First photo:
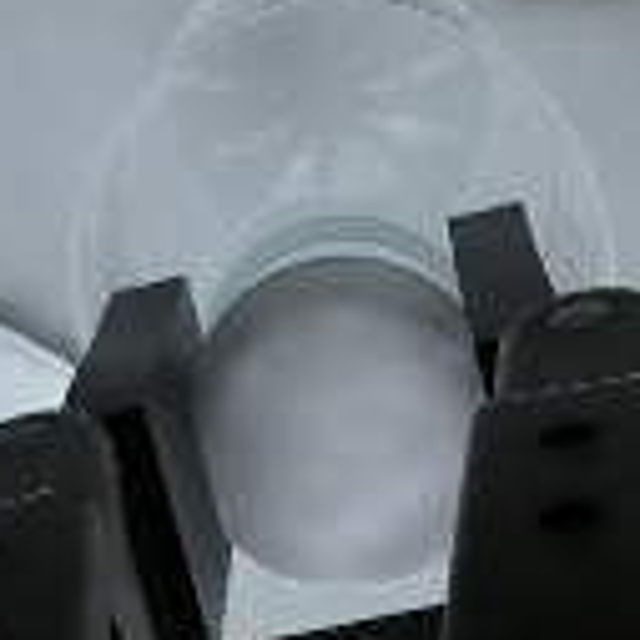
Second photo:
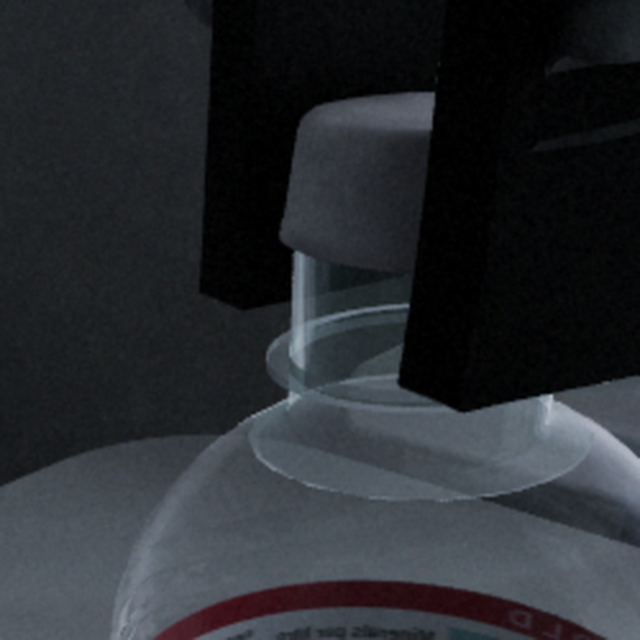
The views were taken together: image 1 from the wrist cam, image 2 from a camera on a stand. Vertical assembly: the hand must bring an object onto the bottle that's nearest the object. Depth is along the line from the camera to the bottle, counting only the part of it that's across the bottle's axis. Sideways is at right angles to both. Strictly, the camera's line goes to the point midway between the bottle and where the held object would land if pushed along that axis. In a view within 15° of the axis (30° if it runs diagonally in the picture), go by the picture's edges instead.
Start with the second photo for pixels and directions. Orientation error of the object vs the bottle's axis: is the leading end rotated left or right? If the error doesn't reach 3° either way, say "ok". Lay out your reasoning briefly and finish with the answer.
Leading end at (435, 238)
10 mm back along its center line: (459, 124)
If it were straight, that would be at (446, 125)
The difference has a component of 12.4 px right
At about 12.64 px/mm, that's 12.4 / 12.64 = 1.0 mm
Its rear end leans asin(1.0 / 10) = 6° that way, so its leading end points left
=> Left
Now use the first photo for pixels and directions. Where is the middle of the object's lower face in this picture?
(345, 399)
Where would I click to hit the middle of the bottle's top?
(344, 361)
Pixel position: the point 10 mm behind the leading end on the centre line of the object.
(347, 448)
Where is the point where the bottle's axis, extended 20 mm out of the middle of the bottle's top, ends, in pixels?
(350, 430)
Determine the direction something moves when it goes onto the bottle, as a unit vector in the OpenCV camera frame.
[0.02, -0.16, 0.99]
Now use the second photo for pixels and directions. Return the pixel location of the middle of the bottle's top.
(419, 345)
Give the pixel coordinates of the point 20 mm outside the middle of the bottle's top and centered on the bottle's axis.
(440, 131)
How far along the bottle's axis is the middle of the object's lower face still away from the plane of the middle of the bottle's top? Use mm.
10.5 mm
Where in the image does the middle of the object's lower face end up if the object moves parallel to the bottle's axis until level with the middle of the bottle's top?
(424, 345)
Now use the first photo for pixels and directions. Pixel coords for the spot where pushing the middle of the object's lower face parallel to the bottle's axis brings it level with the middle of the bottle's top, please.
(342, 365)
